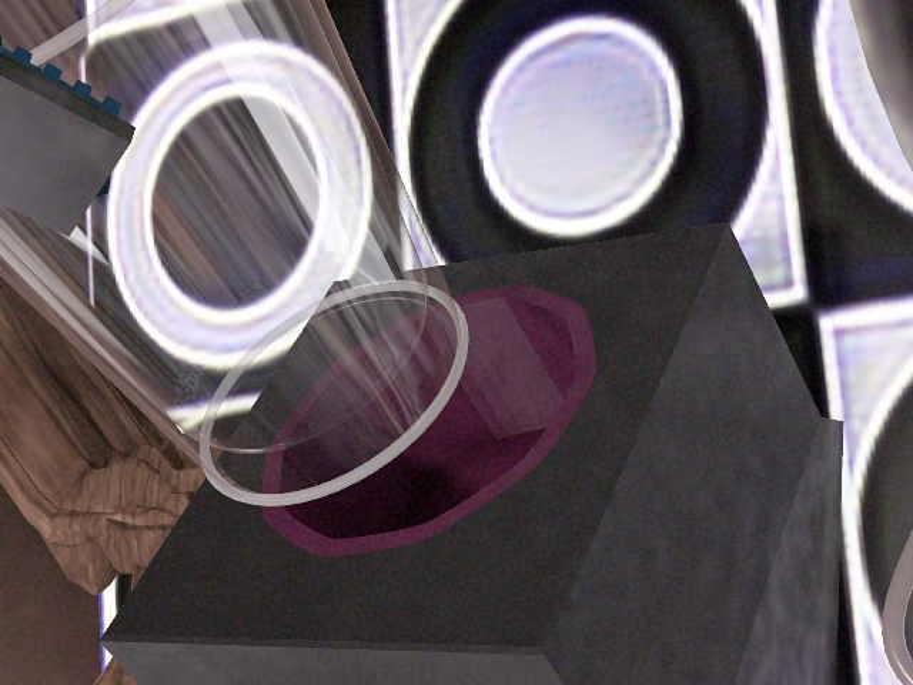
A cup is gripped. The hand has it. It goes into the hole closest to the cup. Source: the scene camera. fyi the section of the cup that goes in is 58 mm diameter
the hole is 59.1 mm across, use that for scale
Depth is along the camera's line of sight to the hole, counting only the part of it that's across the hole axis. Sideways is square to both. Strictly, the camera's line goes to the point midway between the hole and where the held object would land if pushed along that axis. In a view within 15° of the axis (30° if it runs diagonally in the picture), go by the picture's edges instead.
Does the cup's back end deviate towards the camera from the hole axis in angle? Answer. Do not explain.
Yes

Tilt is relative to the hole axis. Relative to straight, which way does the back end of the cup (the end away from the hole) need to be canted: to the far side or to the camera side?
Far side

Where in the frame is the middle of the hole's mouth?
(423, 411)

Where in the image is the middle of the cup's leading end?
(333, 391)

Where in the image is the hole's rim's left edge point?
(282, 507)

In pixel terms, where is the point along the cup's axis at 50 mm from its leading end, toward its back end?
(180, 169)

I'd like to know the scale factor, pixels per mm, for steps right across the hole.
5.7

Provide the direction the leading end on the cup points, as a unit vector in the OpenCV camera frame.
[0.43, 0.70, 0.58]

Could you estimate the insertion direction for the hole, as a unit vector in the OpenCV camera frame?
[0.45, 0.73, 0.51]

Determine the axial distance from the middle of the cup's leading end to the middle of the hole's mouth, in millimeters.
13.2 mm

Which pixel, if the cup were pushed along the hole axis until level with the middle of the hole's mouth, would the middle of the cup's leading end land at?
(371, 444)

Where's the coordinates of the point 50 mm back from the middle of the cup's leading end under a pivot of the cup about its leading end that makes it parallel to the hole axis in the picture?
(174, 161)
